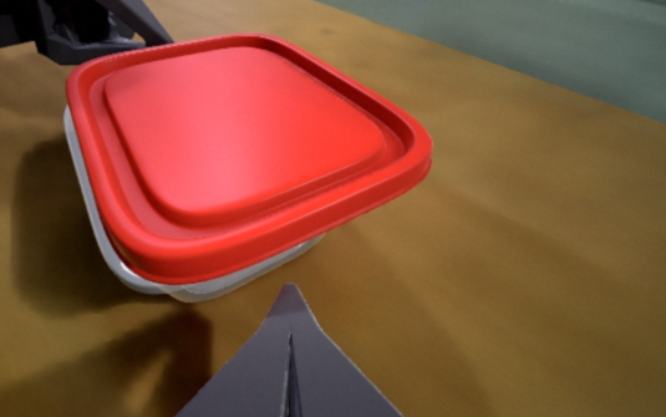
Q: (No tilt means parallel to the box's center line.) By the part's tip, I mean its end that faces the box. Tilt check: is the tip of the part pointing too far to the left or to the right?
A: left

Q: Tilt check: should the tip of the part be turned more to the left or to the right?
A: right

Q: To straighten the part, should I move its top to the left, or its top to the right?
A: Top to the left

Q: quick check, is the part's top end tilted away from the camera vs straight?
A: yes

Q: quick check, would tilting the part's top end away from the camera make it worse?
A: yes

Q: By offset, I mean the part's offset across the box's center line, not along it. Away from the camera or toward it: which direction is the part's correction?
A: Away from the camera.

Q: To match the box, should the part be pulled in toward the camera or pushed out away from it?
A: Pushed out

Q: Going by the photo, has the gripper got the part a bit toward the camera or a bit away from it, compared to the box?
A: A bit toward the camera, 13.7 mm.

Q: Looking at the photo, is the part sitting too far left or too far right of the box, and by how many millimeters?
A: Too far right, 14.8 mm

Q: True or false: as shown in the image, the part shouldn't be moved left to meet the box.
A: False
